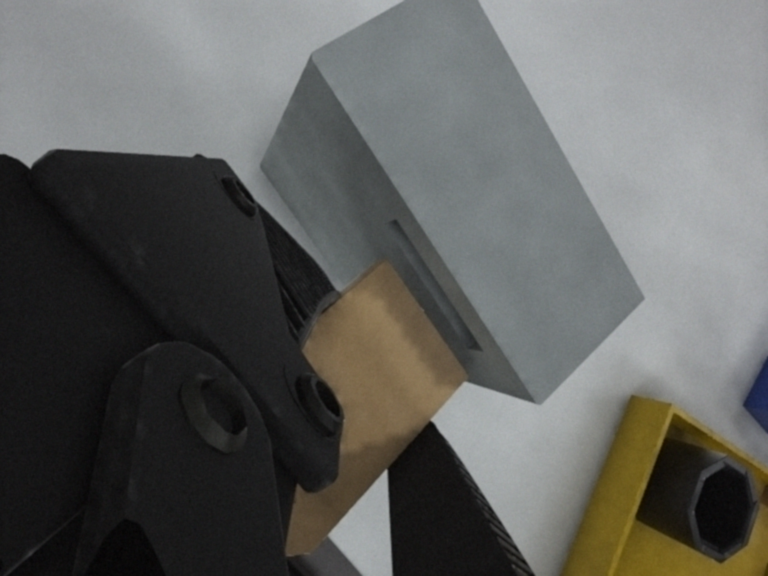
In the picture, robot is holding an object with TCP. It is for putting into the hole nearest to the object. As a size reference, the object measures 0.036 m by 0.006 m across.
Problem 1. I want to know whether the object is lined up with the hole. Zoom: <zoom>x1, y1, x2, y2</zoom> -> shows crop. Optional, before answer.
<zoom>210, 130, 550, 470</zoom>
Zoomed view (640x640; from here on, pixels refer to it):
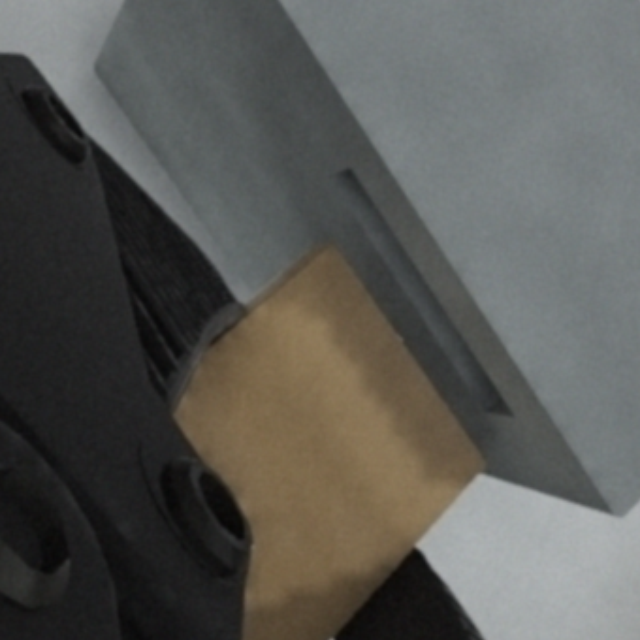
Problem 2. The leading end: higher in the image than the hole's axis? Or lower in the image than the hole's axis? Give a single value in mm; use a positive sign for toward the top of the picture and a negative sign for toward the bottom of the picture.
-4.1
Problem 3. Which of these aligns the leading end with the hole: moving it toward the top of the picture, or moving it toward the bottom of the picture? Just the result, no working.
up
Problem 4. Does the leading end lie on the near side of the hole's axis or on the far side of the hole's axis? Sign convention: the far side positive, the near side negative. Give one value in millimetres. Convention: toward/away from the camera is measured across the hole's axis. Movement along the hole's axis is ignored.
5.6
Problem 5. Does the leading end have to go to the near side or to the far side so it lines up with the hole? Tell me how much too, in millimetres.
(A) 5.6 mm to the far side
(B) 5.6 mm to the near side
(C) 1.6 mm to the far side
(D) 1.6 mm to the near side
B
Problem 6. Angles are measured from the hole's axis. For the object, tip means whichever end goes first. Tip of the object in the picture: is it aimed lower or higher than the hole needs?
higher
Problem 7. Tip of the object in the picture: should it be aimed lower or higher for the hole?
lower
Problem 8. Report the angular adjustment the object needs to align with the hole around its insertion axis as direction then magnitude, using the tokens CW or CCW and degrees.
CCW 2
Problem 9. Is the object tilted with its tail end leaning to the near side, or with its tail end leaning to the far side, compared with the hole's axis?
near side
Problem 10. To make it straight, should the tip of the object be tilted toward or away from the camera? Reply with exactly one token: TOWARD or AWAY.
TOWARD
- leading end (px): (401, 356)
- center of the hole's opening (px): (422, 297)
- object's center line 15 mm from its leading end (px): (321, 435)
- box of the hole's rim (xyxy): [327, 167, 515, 417]
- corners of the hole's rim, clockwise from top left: (327, 176), (350, 167), (515, 417), (485, 411)
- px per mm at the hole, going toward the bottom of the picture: 8.1
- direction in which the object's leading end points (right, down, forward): [0.68, -0.61, 0.41]
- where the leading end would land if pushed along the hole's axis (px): (430, 332)
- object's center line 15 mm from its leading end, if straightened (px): (313, 431)
